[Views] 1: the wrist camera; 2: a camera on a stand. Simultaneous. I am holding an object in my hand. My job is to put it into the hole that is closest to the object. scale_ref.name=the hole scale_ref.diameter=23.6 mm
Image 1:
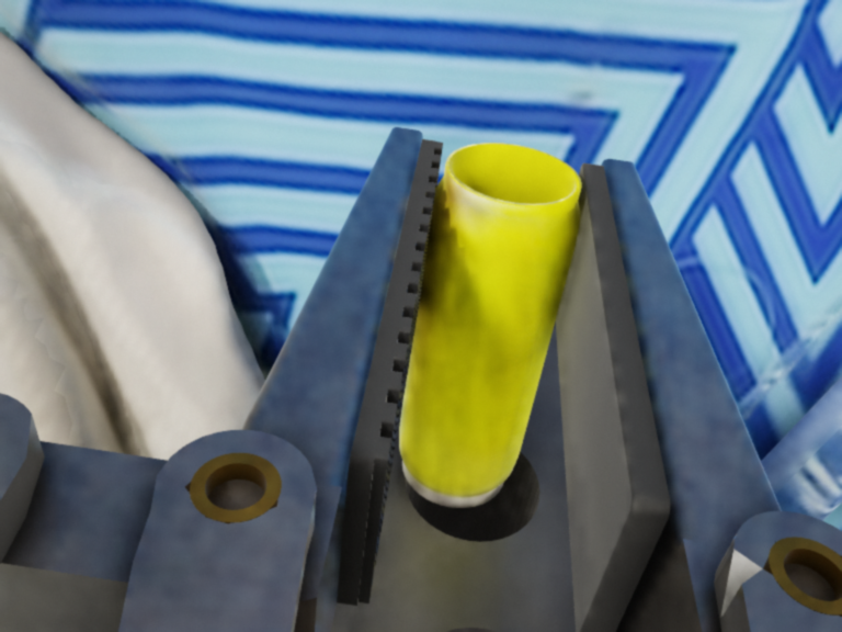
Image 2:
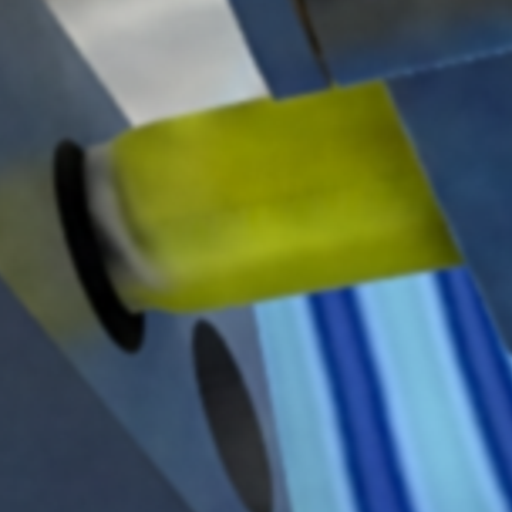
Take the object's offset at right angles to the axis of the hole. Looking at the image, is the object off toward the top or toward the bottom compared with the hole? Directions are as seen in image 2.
It's off toward the top of the image.
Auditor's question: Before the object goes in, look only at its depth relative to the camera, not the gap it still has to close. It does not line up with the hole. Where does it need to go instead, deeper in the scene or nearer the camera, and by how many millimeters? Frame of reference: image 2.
Nearer the camera, 4.0 mm
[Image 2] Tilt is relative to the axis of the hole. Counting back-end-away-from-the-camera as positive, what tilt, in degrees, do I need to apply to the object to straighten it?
-3 degrees
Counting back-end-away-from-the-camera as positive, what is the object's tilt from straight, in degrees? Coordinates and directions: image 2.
3 degrees
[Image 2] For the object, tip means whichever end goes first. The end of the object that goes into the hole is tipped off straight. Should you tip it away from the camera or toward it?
away
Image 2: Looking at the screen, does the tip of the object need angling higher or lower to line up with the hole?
Lower
